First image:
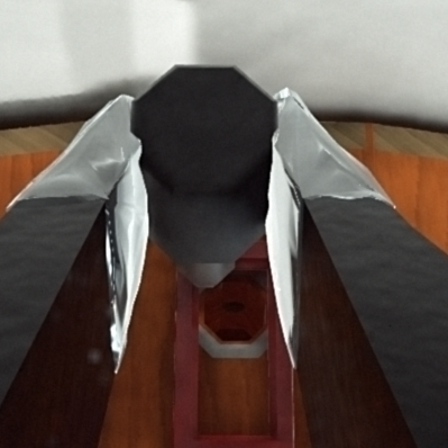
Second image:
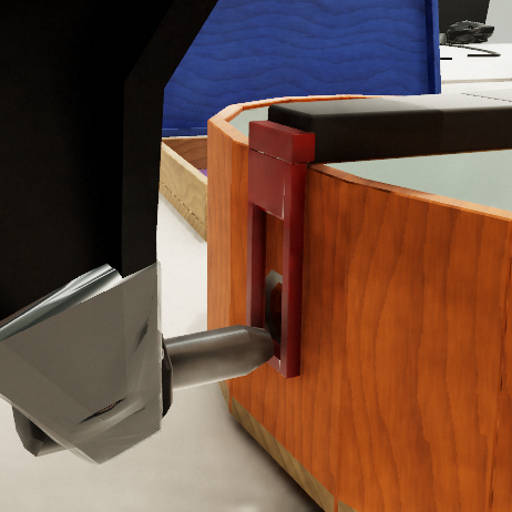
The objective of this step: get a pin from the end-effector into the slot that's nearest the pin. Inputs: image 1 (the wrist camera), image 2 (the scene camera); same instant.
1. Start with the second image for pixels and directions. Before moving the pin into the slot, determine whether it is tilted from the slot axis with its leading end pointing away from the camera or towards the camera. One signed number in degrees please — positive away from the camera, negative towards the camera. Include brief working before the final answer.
If it were straight, the pin would be seen about 64° from end-on
It's seen about 63° from end-on
Its tail end leans 64 - 63 = 1° towards the camera, so its leading end points away from the camera
Answer: 1
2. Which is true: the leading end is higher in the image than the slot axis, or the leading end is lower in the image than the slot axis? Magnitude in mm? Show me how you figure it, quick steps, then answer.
Leading end at (267, 344), slot at (266, 279)
Gap along the axis ≈ 1.8 mm
Pushed straight in, it lands at (276, 342)
Its miss has a component of 63.4 px down in the image
Scale that way ≈ 5.69 px/mm
Offset = 63.4 / 5.69 = 11.1 mm
Answer: 11.1 mm lower
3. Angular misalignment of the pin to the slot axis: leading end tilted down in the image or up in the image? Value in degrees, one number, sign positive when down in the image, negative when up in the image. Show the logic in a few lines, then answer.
Leading end at (267, 344)
10 mm back along its center line: (216, 355)
If it were straight, that would be at (216, 355)
The difference has a component of 0.5 px up in the image
At about 6.01 px/mm, that's 0.5 / 6.01 = 0.1 mm
Its tail end leans asin(0.1 / 10) = 1° that way, so its leading end points down in the image
Answer: 1
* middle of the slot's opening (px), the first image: (234, 346)
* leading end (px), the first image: (205, 270)
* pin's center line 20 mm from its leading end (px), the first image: (205, 208)
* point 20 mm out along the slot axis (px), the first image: (238, 289)
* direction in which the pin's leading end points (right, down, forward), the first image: [-0.04, 0.52, 0.85]
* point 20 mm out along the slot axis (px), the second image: (161, 298)
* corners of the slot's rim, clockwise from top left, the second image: (253, 206), (281, 220), (279, 354), (252, 333)
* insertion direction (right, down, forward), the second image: [0.88, -0.08, 0.48]
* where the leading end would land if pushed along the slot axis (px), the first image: (205, 275)
